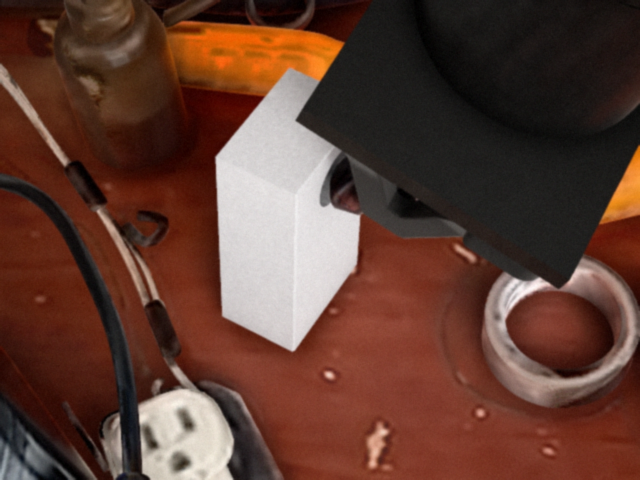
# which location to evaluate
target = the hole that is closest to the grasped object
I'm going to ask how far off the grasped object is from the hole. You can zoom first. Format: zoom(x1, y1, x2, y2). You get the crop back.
zoom(280, 120, 390, 230)
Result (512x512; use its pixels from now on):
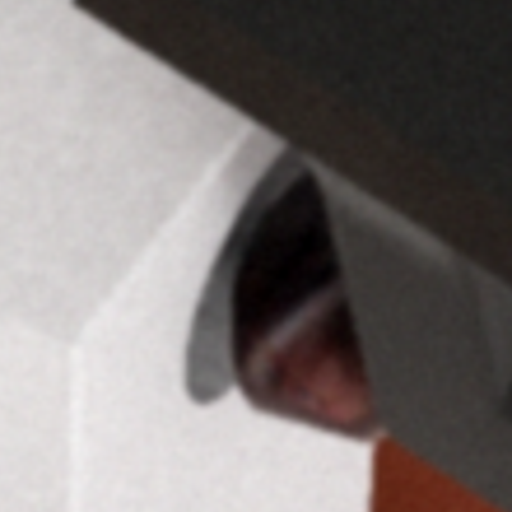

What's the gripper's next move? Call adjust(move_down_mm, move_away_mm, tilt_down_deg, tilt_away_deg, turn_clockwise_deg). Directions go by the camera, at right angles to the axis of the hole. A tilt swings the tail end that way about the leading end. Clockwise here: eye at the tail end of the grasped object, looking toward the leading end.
adjust(-0.5, 1.6, 7, 5, 0)
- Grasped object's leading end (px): (279, 277)
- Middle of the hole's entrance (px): (264, 262)
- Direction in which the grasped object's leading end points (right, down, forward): [-0.88, -0.29, 0.37]
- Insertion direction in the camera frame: [-0.86, -0.41, 0.29]
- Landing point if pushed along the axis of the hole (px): (254, 265)
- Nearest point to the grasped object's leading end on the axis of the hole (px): (290, 273)
